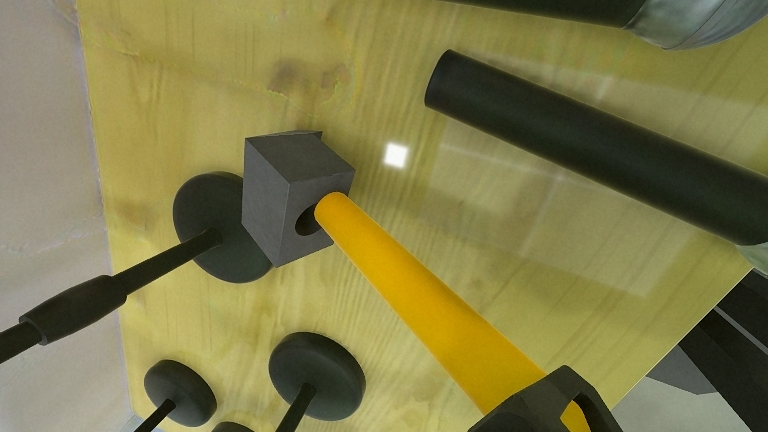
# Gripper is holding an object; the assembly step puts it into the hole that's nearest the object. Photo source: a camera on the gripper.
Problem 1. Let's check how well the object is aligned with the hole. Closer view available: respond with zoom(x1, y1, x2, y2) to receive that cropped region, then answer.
zoom(250, 120, 450, 320)
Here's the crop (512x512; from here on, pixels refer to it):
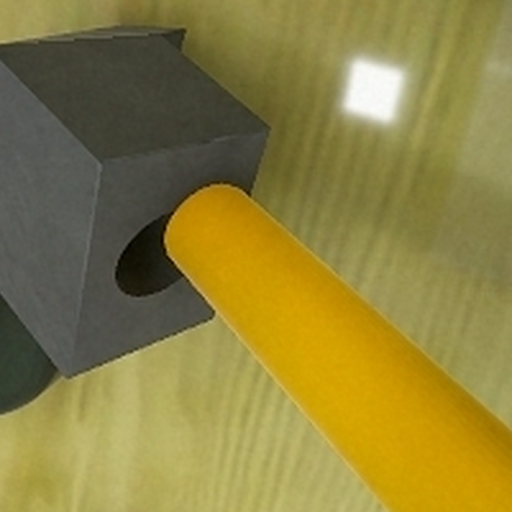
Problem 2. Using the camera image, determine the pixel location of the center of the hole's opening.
(164, 254)
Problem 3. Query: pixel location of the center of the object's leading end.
(201, 219)
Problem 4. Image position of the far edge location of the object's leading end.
(218, 238)
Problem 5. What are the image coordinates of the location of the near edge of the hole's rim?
(139, 231)
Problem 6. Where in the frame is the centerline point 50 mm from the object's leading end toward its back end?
(332, 352)
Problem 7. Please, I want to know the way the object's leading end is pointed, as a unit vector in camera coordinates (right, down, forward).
[-0.67, -0.61, 0.43]
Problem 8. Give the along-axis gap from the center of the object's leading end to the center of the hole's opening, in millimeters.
0.8 mm
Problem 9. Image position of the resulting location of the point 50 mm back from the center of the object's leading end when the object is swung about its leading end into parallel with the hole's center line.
(335, 350)
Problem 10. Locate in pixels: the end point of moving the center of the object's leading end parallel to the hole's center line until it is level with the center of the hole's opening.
(200, 217)
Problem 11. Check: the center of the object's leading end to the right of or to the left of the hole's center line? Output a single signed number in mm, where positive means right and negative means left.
12.7
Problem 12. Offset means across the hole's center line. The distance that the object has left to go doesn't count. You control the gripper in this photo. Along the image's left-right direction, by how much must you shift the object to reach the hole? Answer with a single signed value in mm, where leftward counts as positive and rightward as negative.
+12.7 mm
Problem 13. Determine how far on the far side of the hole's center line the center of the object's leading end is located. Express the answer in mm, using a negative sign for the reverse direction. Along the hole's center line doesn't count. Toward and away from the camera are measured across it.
-0.8
